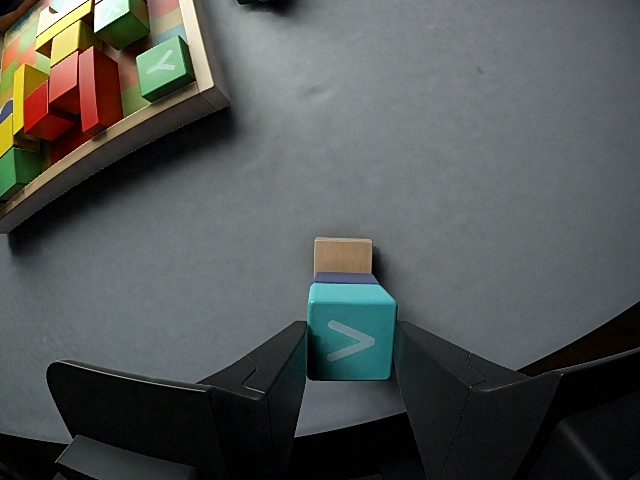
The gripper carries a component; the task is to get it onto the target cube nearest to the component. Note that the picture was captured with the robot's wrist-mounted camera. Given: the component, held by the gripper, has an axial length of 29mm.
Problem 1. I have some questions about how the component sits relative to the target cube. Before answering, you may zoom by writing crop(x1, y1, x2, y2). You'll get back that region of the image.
crop(290, 240, 430, 380)
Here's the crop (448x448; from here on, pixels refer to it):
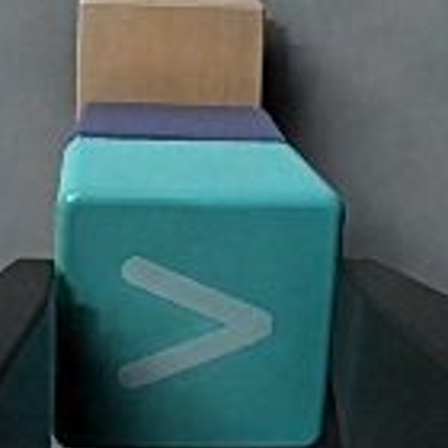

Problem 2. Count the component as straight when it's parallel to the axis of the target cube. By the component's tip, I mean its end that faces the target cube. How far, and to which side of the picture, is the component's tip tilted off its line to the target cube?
3° to the left

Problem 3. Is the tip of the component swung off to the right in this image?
No.

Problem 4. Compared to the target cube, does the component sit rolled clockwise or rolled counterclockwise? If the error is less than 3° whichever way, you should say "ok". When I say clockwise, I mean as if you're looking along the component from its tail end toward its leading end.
ok

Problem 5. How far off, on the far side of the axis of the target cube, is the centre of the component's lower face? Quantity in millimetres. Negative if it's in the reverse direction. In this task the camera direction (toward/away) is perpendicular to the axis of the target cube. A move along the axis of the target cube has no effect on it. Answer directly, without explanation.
-0.3

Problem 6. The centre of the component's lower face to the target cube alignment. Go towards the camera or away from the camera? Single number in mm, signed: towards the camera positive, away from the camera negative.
-0.3

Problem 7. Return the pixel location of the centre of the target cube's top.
[175, 245]

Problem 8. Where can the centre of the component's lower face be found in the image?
[176, 249]

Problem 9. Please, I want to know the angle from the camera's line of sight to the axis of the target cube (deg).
17°

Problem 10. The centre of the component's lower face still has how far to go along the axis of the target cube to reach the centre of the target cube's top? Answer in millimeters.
3.0 mm

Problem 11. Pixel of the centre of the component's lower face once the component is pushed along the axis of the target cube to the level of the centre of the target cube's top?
[175, 243]
